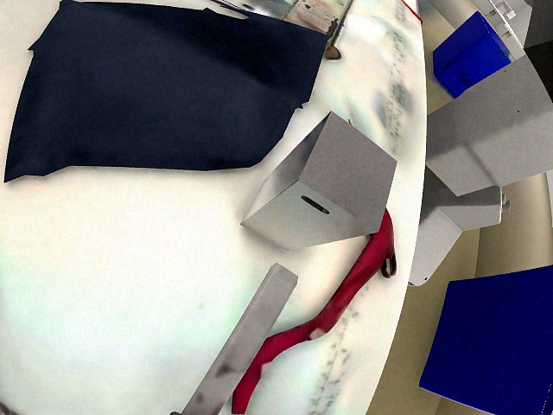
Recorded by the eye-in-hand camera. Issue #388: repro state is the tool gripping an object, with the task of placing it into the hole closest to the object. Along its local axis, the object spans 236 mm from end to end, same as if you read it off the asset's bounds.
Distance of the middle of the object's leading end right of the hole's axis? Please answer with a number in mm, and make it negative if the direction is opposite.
0.2
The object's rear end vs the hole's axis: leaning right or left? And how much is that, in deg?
left, 5°
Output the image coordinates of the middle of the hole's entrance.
(315, 205)
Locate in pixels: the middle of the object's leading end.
(287, 269)
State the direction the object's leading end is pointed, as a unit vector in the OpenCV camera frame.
[0.49, -0.79, 0.36]
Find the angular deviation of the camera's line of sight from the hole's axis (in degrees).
65°
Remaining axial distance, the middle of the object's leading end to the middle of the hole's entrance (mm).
26.7 mm
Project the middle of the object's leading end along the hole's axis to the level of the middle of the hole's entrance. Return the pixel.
(315, 206)
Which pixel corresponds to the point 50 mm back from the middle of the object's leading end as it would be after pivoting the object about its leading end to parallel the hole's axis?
(226, 395)
